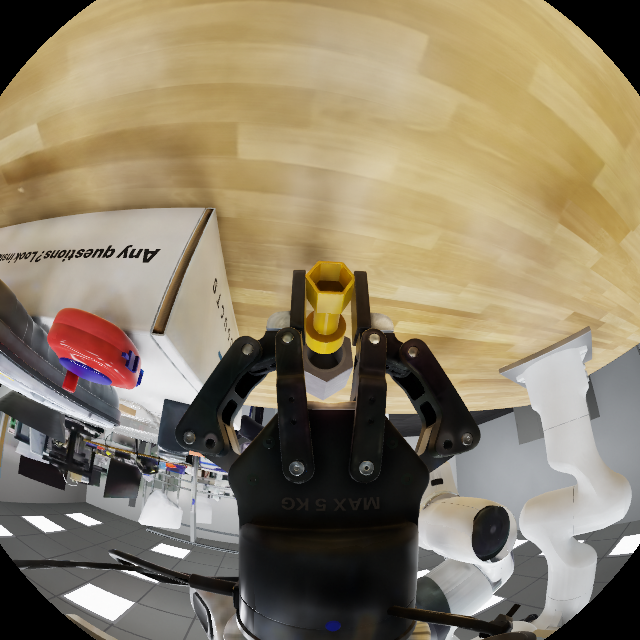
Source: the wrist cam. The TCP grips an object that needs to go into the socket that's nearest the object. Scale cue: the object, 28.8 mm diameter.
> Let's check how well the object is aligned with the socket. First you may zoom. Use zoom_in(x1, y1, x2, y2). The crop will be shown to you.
zoom_in(240, 250, 410, 420)
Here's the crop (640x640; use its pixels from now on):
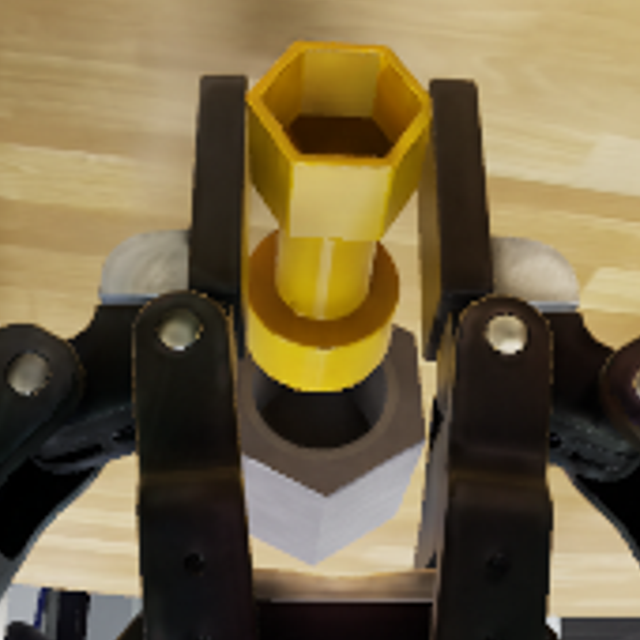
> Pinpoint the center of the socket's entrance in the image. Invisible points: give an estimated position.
(320, 386)
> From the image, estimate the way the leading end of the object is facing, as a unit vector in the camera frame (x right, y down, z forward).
[-0.04, 0.56, 0.83]
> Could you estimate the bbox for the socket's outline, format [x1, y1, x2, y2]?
[252, 327, 387, 449]
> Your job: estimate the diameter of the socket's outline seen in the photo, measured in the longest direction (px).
135
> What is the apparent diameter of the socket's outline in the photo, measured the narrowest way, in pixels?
121
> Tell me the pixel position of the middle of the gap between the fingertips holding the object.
(337, 115)
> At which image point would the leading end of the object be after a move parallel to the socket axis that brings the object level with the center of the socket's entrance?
(310, 387)
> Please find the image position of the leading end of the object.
(317, 327)
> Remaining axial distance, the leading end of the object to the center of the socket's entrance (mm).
27.7 mm
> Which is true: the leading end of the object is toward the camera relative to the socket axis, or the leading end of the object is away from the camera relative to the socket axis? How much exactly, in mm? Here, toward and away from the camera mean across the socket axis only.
0.5 mm toward
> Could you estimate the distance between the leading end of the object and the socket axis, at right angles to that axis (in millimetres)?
2.2
